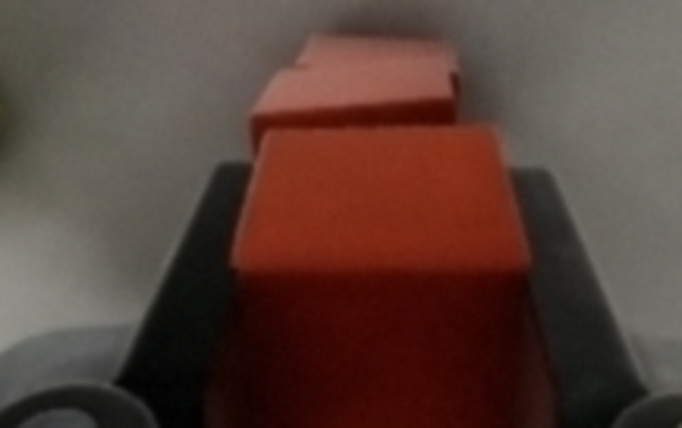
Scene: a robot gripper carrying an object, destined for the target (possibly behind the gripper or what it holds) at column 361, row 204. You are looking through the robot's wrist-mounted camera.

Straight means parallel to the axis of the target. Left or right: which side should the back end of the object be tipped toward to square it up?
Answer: Left
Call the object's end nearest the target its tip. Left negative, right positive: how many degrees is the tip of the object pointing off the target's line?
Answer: -2°
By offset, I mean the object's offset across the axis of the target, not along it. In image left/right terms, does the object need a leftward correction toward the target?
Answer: Yes
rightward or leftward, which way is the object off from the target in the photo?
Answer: rightward
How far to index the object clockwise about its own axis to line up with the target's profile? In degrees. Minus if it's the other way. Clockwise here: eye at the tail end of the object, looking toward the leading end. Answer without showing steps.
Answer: -4
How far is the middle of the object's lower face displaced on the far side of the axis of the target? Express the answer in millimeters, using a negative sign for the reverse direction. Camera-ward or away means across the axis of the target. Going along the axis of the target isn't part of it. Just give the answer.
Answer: -0.9
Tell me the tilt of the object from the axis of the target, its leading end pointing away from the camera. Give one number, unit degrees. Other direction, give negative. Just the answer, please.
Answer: -10
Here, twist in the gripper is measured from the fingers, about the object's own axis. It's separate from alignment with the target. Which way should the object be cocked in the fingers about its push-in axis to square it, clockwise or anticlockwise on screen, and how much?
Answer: clockwise, 2°
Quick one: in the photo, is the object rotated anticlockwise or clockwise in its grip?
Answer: It's rotated anticlockwise in its grip.
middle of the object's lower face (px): [383, 222]
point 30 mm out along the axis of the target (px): [345, 332]
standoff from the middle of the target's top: 7.1 mm
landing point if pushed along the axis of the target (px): [384, 199]
